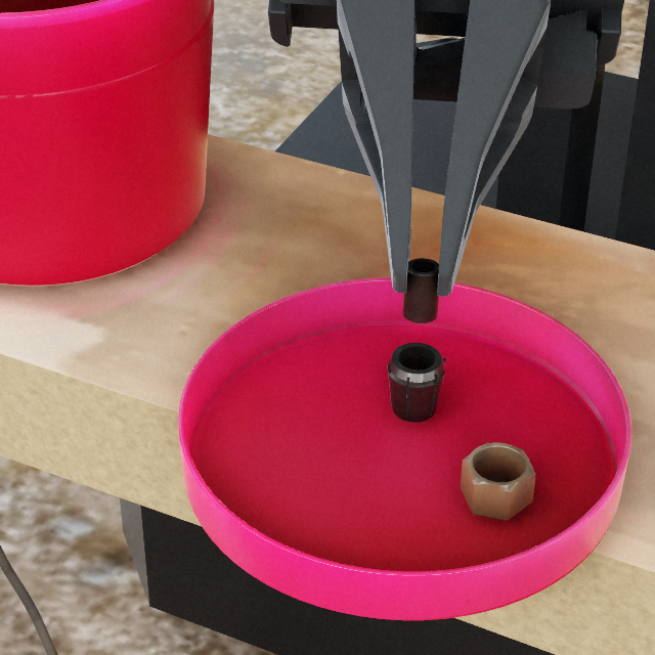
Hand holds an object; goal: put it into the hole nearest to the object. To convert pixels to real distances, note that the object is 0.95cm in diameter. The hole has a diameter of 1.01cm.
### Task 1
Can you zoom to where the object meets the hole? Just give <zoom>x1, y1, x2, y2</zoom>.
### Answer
<zoom>340, 240, 520, 420</zoom>
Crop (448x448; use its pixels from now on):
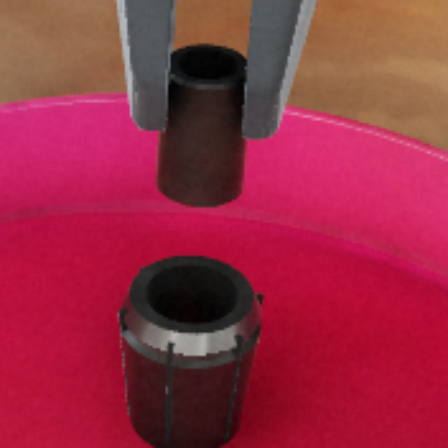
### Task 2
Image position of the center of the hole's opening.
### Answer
[191, 294]
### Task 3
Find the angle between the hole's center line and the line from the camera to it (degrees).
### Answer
51°
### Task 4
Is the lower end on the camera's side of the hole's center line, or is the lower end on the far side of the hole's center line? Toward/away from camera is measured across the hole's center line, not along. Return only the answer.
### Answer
Far side
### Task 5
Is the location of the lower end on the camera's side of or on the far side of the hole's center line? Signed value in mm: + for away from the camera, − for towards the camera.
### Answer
2
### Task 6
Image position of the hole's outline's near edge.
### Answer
[190, 324]
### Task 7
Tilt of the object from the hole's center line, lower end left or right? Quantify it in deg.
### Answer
Left, 1°
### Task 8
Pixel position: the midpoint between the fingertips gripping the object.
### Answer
[204, 112]
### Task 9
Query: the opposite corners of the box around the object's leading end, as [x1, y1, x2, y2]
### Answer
[155, 164, 244, 210]
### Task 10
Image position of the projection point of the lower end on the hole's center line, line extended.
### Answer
[197, 196]
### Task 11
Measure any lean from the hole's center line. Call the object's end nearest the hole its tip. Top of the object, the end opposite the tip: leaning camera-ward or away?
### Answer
Away
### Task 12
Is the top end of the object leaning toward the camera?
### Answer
No
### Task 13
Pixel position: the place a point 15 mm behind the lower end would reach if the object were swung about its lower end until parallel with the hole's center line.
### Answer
[205, 73]
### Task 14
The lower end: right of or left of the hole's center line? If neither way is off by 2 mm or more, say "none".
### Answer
none
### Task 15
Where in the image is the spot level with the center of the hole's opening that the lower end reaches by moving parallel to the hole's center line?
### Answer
[194, 284]
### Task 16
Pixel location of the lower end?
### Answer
[199, 186]
